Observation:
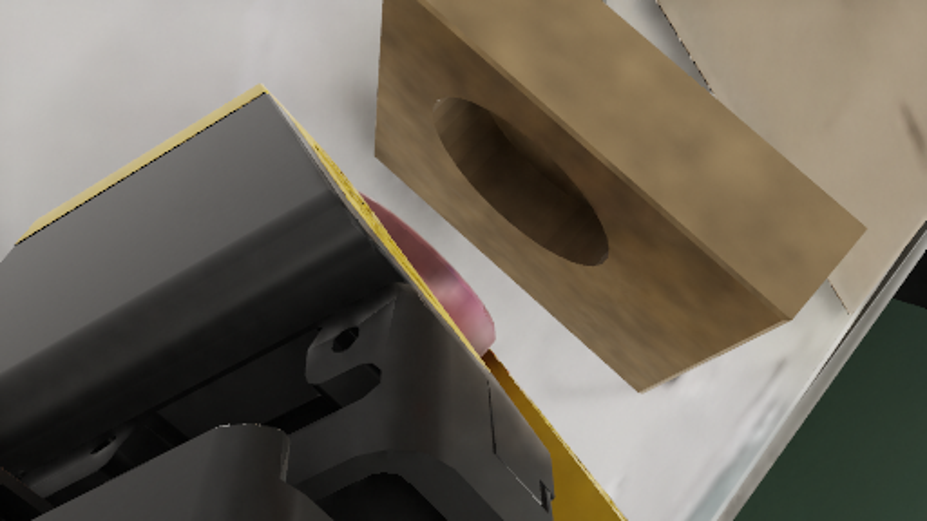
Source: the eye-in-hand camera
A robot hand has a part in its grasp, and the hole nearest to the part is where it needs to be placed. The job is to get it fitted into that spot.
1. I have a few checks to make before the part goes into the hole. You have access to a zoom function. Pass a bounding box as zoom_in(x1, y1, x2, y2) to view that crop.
zoom_in(250, 0, 710, 460)
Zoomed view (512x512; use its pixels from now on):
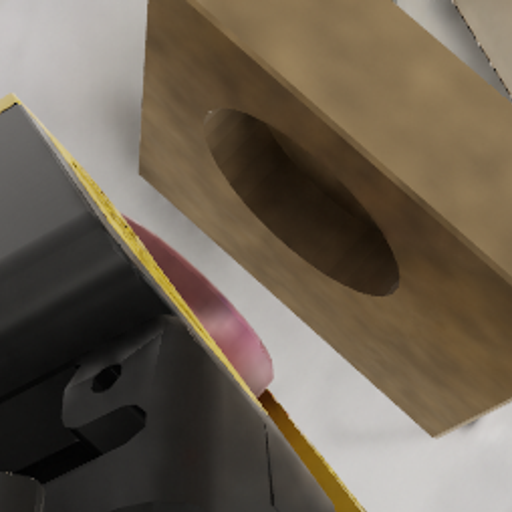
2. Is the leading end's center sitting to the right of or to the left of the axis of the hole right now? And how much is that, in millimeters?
left, 3.1 mm
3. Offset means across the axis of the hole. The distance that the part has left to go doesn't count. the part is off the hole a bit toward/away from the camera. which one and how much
toward, 5.2 mm
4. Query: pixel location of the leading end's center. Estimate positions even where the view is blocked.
(183, 291)
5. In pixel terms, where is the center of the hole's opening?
(298, 205)
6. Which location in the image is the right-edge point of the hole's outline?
(391, 294)
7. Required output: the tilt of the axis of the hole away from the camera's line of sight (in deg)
71°
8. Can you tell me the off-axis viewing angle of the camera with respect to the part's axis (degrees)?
78°
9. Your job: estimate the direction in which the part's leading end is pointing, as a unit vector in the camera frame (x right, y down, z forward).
[0.66, -0.71, 0.23]
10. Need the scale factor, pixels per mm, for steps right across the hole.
7.3
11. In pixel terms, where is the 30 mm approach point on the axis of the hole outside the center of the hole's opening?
(149, 363)
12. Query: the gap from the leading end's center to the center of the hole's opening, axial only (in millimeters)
21.0 mm
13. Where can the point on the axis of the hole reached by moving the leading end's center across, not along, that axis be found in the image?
(195, 314)
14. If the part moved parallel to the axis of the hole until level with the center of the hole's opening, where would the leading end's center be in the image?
(290, 180)
